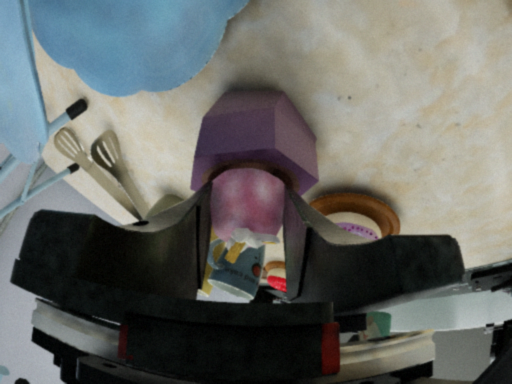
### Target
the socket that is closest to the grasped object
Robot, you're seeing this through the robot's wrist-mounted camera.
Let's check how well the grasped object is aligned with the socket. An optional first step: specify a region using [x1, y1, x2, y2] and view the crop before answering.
[150, 100, 330, 280]
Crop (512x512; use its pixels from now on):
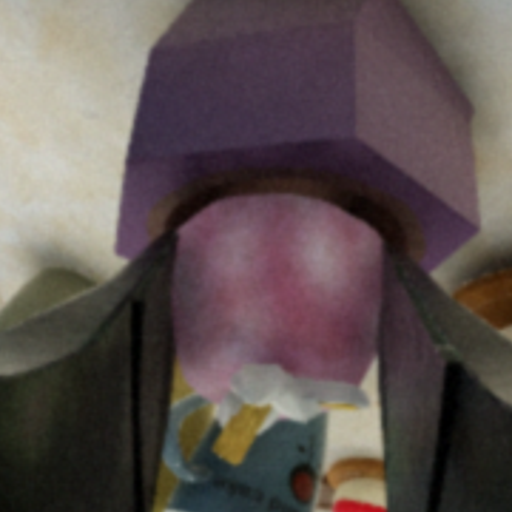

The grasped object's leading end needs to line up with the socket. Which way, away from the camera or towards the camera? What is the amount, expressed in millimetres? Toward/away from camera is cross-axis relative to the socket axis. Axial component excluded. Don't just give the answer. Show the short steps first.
Leading end at (279, 265), socket at (285, 244)
Gap along the axis ≈ 5.9 mm
Pushed straight in, it lands at (281, 243)
Its miss has a component of 0.7 px towards the camera
Scale that way ≈ 1.82 px/mm
Offset = 0.7 / 1.82 = 0.4 mm
Final answer: away, 0.4 mm

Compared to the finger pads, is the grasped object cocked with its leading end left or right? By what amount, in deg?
0°

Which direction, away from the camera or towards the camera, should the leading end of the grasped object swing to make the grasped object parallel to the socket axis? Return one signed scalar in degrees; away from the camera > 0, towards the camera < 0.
-12

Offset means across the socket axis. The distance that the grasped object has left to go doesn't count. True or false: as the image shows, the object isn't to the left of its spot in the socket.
False

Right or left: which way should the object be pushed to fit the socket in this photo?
It should be pushed to the right.

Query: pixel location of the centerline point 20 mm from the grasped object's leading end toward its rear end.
(274, 337)

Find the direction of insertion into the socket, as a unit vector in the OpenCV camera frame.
[0.04, -0.91, 0.42]

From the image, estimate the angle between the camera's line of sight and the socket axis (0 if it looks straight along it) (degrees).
64°

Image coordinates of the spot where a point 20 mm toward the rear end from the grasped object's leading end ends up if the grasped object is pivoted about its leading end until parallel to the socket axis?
(274, 345)

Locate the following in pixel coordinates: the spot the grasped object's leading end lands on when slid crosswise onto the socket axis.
(284, 266)
